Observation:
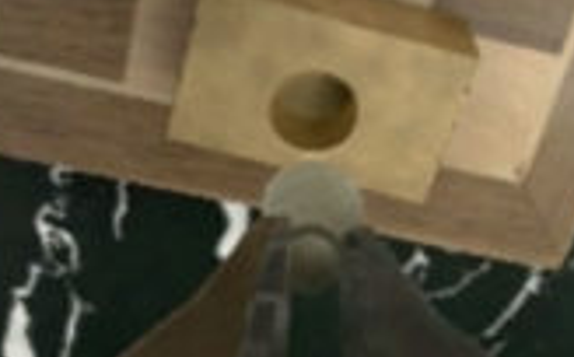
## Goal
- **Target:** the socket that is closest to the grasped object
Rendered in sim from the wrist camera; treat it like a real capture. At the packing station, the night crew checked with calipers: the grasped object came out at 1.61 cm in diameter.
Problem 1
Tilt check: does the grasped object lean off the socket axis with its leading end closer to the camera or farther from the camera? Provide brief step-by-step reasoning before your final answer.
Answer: If it were straight, the grasped object would be seen about 31° from end-on
It's seen about 25° from end-on
Its tail end leans 31 - 25 = 6° closer to the camera, so its leading end points farther from the camera
Final answer: Farther
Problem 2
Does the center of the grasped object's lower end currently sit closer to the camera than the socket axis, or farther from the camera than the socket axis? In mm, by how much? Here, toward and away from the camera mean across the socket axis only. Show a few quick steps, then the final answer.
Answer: Leading end at [313, 204], socket at [313, 112]
Gap along the axis ≈ 38.2 mm
Pushed straight in, it lands at [314, 103]
Its miss has a component of 8.3 px closer to the camera
Scale that way ≈ 4.57 px/mm
Offset = 8.3 / 4.57 = 1.8 mm
Final answer: Closer, 1.8 mm
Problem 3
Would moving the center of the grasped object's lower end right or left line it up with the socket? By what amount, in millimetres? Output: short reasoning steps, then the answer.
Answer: Leading end at [313, 204], socket at [313, 112]
Gap along the axis ≈ 38.2 mm
Pushed straight in, it lands at [314, 103]
Its miss has a component of 0.8 px right
Scale that way ≈ 5.07 px/mm
Offset = 0.8 / 5.07 = 0.2 mm
Final answer: Left, 0.2 mm
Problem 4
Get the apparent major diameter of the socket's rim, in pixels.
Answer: 90 px
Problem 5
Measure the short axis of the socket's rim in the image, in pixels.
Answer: 81 px
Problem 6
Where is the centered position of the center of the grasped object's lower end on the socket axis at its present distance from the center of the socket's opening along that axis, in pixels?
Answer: [311, 214]
